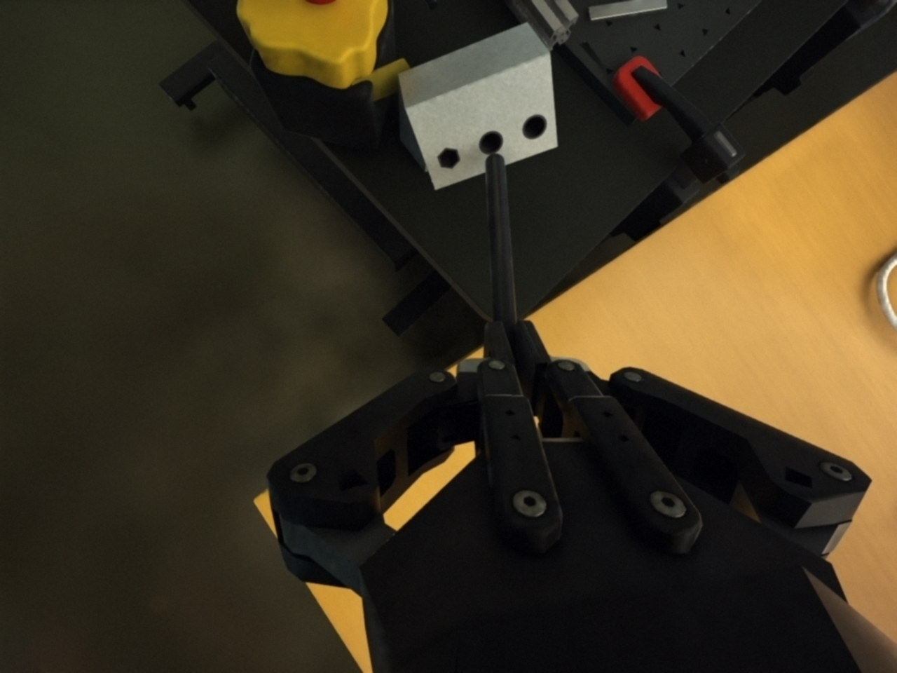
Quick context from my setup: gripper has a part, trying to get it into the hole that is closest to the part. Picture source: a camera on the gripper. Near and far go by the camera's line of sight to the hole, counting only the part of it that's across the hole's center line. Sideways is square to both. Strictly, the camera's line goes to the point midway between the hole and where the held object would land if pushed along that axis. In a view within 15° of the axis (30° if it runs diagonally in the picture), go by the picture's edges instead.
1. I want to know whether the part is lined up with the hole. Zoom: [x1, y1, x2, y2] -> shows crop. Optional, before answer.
[460, 110, 560, 210]
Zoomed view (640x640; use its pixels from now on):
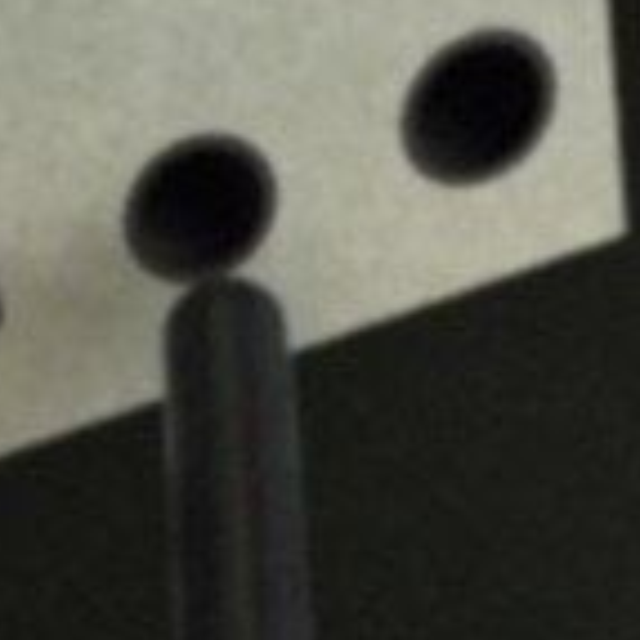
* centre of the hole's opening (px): [200, 210]
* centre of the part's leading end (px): [222, 307]
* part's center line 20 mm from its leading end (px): [234, 505]
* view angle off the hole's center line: 32°
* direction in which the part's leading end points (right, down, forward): [0.00, -0.92, 0.38]
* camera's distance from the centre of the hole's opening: 24.1 cm
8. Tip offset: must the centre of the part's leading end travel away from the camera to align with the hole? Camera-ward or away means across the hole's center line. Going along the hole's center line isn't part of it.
no
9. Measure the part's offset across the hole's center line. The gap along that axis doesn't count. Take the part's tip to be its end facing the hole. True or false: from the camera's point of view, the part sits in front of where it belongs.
False
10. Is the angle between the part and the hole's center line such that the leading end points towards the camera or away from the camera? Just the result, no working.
towards
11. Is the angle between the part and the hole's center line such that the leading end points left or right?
right
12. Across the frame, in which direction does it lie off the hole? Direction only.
left
